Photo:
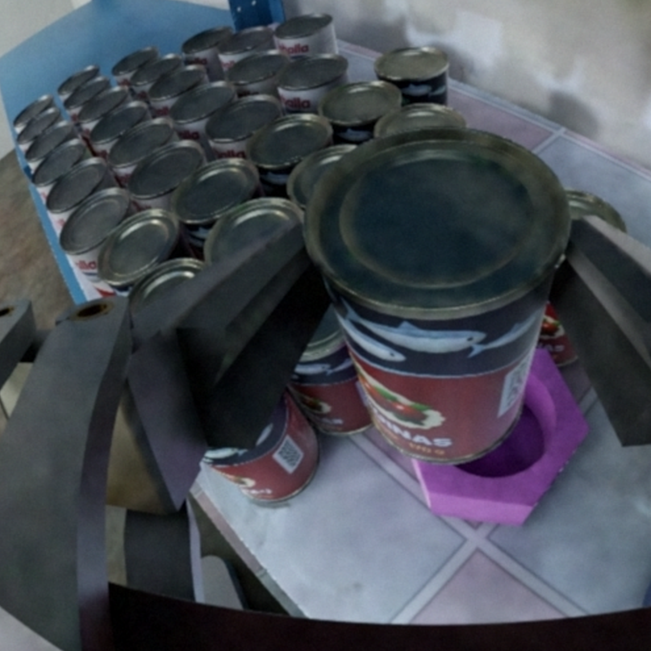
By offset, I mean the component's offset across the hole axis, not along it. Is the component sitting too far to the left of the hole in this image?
Yes

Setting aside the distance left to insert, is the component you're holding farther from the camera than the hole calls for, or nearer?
Nearer
